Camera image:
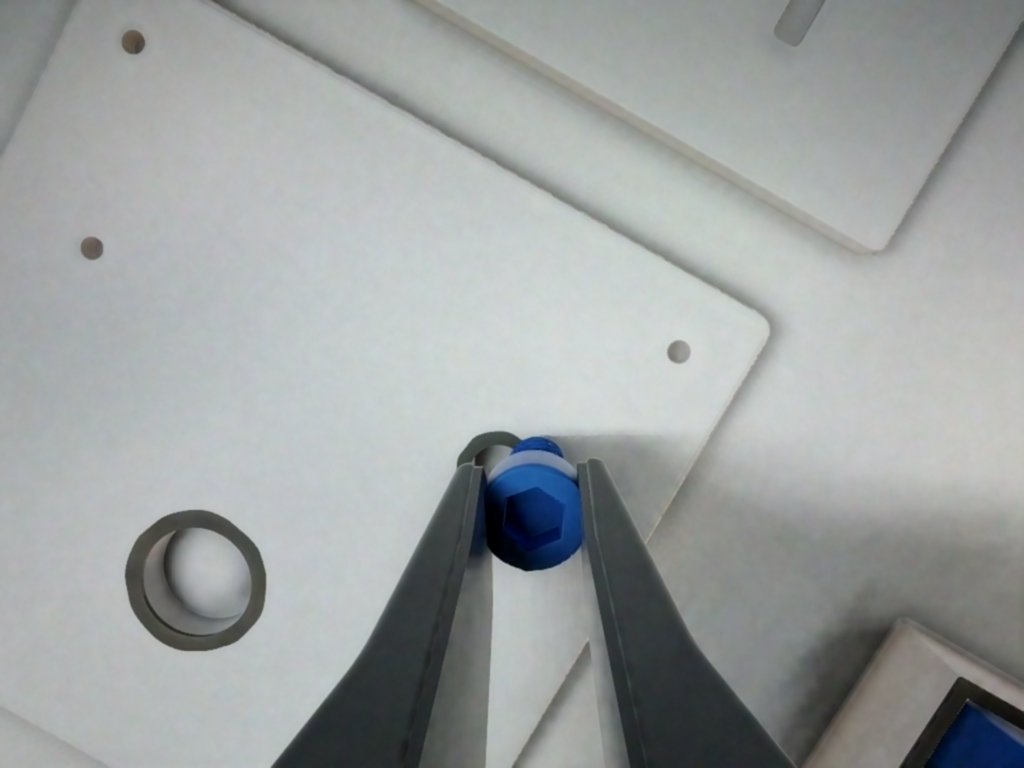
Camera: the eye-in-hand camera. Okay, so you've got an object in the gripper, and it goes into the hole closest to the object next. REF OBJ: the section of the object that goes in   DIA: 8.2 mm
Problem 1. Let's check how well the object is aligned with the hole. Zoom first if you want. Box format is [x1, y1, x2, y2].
[430, 330, 640, 540]
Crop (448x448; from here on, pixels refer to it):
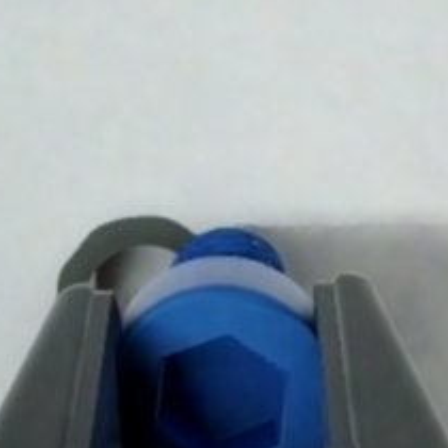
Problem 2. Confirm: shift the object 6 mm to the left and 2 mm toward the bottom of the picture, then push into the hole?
No. Swing the object's rear end 2° toward the top of the picture, pivoting on its leading end. Then make that move, and push it straight in.
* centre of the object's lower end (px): (226, 284)
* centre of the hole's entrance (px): (146, 308)
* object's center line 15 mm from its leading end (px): (223, 339)
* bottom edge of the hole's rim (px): (146, 370)
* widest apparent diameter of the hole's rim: 128 px
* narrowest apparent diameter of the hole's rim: 123 px
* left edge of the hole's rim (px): (83, 307)
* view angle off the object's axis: 13°
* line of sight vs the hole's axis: 12°
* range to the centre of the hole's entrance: 13.3 cm
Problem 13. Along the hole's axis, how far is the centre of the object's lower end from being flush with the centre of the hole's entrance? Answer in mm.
Hard to tell when looking along the axis: probably 0 to 5 mm. A look from the side would settle it.
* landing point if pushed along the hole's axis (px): (227, 281)
